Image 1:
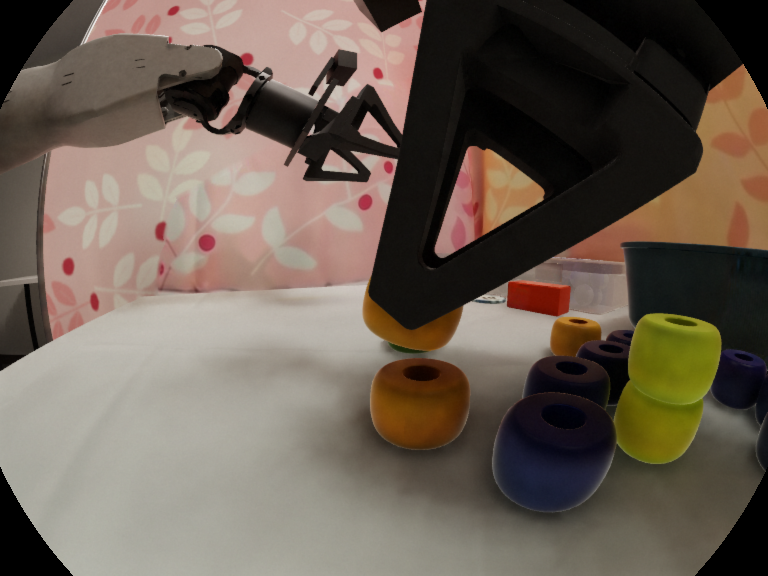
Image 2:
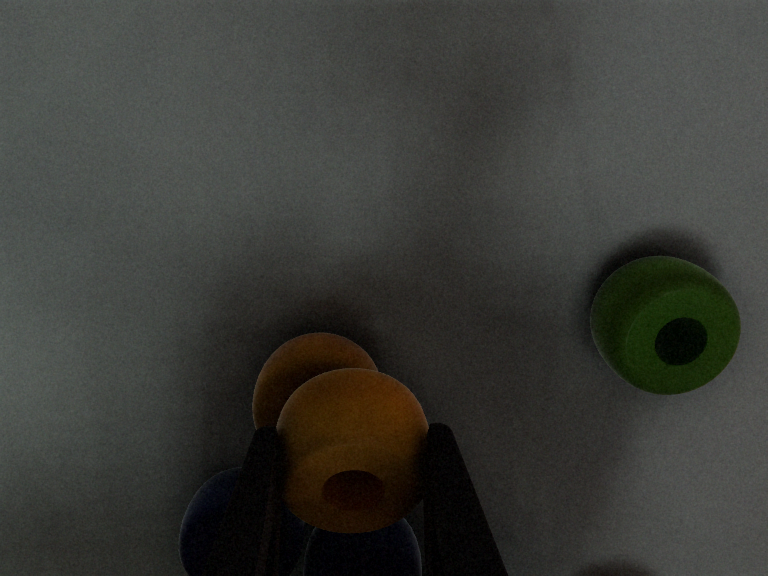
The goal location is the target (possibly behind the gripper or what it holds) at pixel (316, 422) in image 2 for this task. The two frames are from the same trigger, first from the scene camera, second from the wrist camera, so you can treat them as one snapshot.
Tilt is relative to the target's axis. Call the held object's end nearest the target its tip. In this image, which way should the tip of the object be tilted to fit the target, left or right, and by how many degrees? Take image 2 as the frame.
Right, 2 degrees

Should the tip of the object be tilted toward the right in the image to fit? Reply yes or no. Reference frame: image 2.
yes

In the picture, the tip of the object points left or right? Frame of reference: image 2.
left

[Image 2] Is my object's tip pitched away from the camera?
No.

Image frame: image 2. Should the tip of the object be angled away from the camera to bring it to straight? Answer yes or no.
yes

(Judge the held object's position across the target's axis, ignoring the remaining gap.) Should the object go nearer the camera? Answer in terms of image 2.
No

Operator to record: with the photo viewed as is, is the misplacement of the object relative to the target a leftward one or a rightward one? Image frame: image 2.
Rightward

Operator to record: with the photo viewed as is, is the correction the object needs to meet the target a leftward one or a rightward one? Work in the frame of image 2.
Leftward
